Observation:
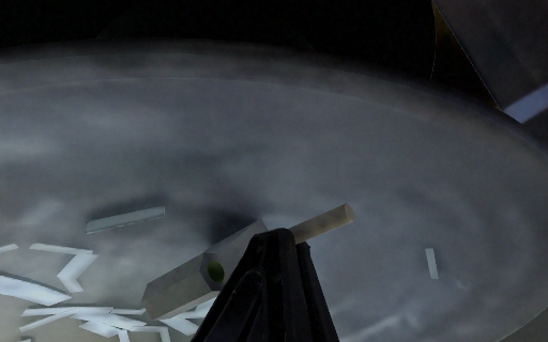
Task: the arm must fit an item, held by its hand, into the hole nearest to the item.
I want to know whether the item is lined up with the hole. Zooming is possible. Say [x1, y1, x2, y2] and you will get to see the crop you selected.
[170, 180, 320, 330]
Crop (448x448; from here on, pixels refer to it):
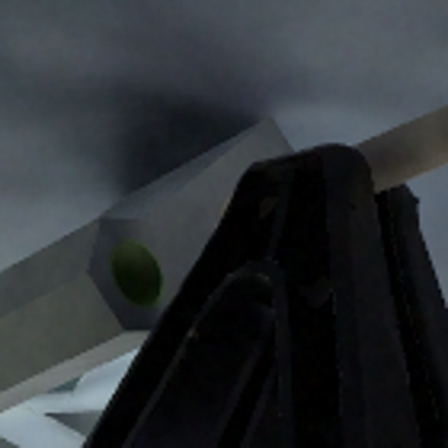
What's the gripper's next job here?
Swing the item's back end 3° up in the image, pivoting on its leading end. Move the item 3.2 mm toward the camera. Then push it straight in.
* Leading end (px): (236, 223)
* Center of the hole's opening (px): (137, 273)
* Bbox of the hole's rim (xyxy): [113, 242, 161, 305]
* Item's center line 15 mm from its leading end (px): (347, 176)
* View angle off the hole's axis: 48°
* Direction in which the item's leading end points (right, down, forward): [-0.77, 0.41, 0.49]
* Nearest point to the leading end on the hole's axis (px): (220, 231)
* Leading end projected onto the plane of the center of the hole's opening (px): (155, 264)
